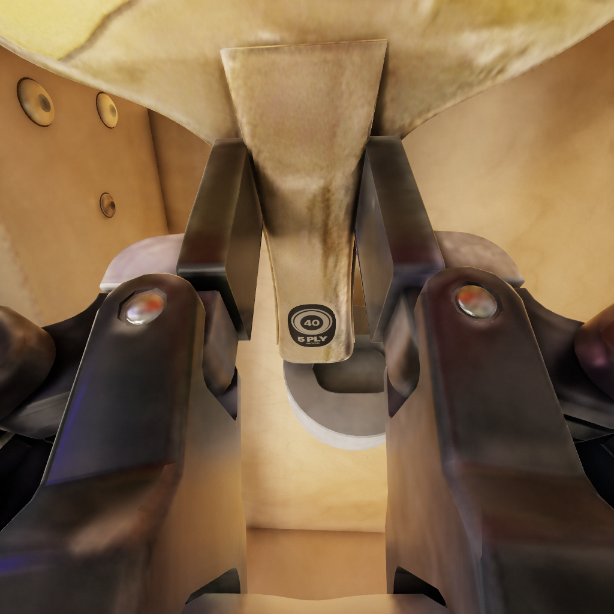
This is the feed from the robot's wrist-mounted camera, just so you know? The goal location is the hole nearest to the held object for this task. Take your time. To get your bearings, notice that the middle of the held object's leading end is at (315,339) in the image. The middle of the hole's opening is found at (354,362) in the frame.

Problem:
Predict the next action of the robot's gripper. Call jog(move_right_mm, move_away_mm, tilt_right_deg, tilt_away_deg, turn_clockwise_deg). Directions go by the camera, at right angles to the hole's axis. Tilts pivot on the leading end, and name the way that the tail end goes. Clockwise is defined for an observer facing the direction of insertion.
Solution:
jog(18.3, -4.0, 0, -1, 0)
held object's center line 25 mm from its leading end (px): (315,304)
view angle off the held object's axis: 31°
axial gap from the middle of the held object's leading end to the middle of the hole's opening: 9 mm
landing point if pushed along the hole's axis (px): (315,349)
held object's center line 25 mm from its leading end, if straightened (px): (315,305)
